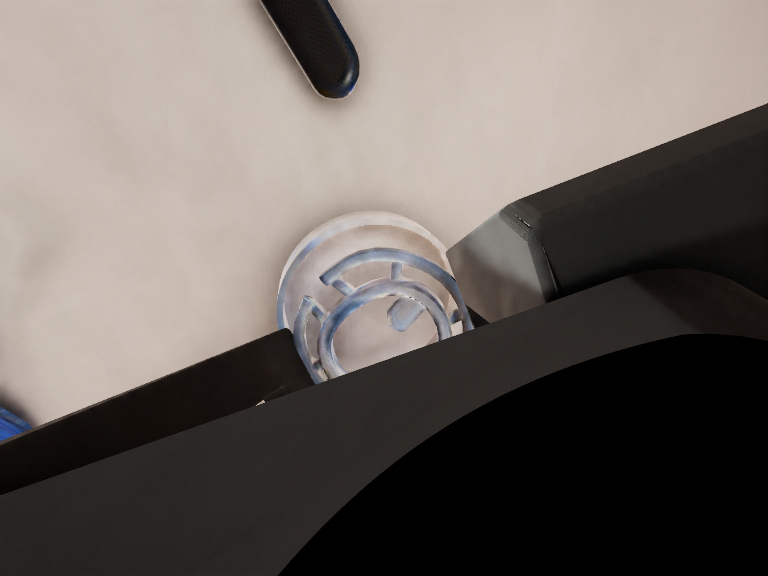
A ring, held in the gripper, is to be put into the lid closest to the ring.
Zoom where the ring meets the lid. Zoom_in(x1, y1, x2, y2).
zoom_in(210, 150, 540, 480)
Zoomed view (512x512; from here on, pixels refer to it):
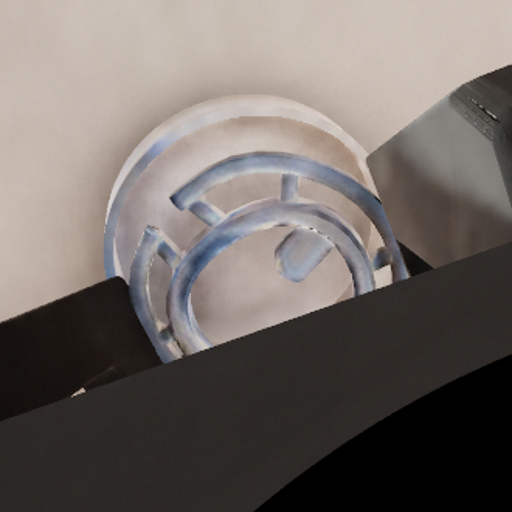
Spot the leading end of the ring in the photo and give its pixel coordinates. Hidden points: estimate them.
(265, 287)
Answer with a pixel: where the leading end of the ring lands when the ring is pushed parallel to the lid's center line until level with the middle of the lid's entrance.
(245, 237)
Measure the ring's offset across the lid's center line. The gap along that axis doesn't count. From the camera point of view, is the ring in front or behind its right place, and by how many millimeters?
In front, 2.7 mm
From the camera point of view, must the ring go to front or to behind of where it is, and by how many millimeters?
To behind, 2.7 mm
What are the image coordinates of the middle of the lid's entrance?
(254, 250)
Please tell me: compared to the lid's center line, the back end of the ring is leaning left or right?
left
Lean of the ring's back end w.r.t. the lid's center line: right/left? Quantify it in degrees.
left, 10°
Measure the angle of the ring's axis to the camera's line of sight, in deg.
28°
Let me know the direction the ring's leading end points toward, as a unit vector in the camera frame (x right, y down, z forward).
[-0.01, -0.39, 0.92]
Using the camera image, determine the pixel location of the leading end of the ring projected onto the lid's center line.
(275, 302)
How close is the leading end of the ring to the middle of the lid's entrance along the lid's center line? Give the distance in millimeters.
17.3 mm
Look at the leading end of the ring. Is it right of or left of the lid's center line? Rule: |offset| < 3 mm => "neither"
neither
